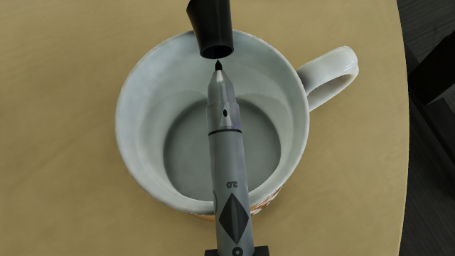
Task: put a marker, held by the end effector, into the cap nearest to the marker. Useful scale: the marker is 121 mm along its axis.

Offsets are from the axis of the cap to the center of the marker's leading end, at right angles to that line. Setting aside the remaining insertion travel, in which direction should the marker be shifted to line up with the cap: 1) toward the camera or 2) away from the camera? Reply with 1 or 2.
1
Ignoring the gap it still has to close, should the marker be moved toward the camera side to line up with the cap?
Yes
